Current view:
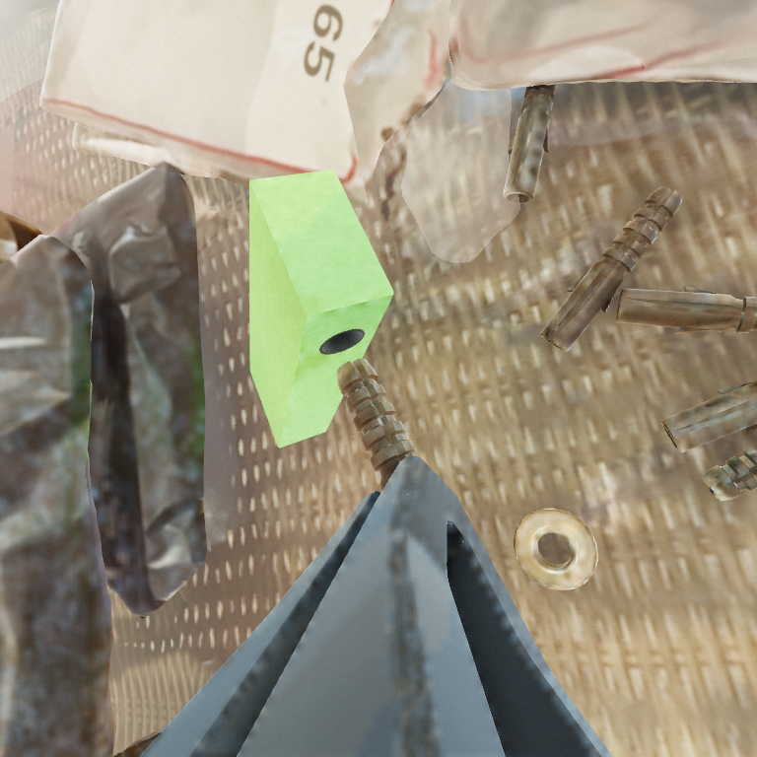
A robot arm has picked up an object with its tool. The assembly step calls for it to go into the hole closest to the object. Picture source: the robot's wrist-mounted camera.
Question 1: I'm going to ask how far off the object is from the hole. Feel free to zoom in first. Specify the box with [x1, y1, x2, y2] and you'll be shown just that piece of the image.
[230, 250, 480, 500]
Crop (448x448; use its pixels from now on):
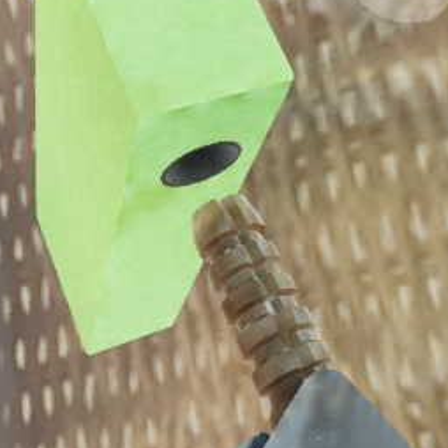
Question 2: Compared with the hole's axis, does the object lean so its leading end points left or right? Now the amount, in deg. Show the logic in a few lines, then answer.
Leading end at (216, 208)
20 mm back along its center line: (283, 350)
If it were straight, that would be at (280, 355)
The difference has a component of 4.6 px right
At about 8.5 px/mm, that's 4.6 / 8.5 = 0.5 mm
Its back end leans asin(0.5 / 20) = 1° that way, so its leading end points left
So: left, 1°
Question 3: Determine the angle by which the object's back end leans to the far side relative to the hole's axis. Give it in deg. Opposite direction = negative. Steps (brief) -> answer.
Leading end at (216, 208)
20 mm back along its center line: (283, 350)
If it were straight, that would be at (280, 355)
The difference has a component of 2.3 px to the near side
At about 1.2 px/mm, that's 2.3 / 1.2 = 1.9 mm
Its back end leans asin(1.9 / 20) = 5° that way, so its leading end points to the far side
So: -5
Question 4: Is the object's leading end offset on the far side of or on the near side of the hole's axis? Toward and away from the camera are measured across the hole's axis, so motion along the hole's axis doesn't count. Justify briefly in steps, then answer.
Leading end at (216, 208), hole at (201, 164)
Gap along the axis ≈ 7.4 mm
Pushed straight in, it lands at (194, 158)
Its miss has a component of 8.8 px to the near side
Scale that way ≈ 2.94 px/mm
Offset = 8.8 / 2.94 = 3.0 mm
So: near side
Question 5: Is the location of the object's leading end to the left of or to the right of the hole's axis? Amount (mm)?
left, 0.5 mm
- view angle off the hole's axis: 68°
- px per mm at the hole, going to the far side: 2.9
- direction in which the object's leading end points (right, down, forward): [-0.41, -0.83, 0.37]
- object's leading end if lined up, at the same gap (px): (223, 213)
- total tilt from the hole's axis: 6°
